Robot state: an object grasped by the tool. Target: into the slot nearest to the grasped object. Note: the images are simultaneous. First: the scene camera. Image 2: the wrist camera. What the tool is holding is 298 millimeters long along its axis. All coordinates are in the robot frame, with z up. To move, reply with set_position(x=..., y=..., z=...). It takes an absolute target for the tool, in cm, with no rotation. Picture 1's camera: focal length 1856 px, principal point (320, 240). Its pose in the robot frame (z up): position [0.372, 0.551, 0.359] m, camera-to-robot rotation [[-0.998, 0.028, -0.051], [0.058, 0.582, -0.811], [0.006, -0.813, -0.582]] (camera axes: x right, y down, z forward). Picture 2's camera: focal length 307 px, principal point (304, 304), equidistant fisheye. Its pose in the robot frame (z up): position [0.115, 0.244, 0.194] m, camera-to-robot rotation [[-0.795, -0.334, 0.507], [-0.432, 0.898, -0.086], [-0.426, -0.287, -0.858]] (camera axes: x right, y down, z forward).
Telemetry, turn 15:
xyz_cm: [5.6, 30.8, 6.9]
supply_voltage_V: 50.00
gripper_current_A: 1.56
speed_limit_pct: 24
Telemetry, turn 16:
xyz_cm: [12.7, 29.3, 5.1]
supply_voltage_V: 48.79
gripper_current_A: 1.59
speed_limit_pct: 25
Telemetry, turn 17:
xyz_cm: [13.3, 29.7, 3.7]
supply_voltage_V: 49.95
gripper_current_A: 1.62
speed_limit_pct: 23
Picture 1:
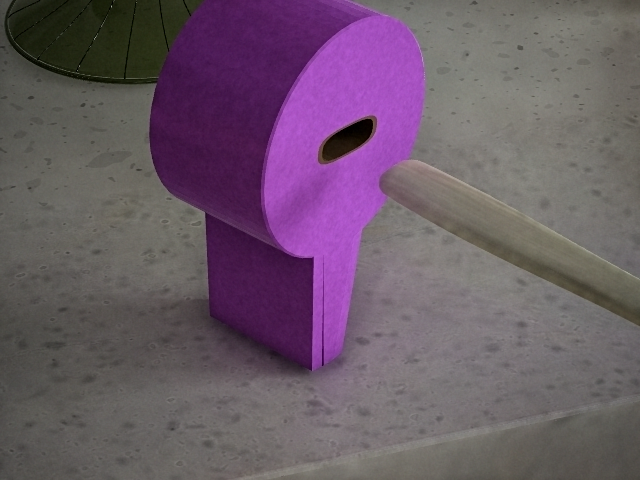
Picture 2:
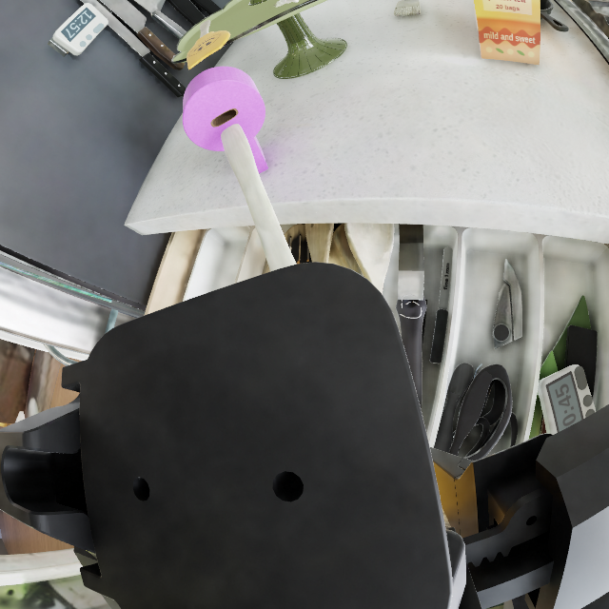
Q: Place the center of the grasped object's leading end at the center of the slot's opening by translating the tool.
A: set_position(x=14.4, y=28.7, z=4.1)

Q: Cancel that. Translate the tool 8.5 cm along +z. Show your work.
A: Now at [13.3, 29.7, 3.7]
Move by [0.0, 0.0, 8.5]
x: 13.3 + 0.0 = 13.3
y: 29.7 + 0.0 = 29.7
z: 3.7 + 8.5 = 12.2
Answer: set_position(x=13.3, y=29.7, z=12.2)
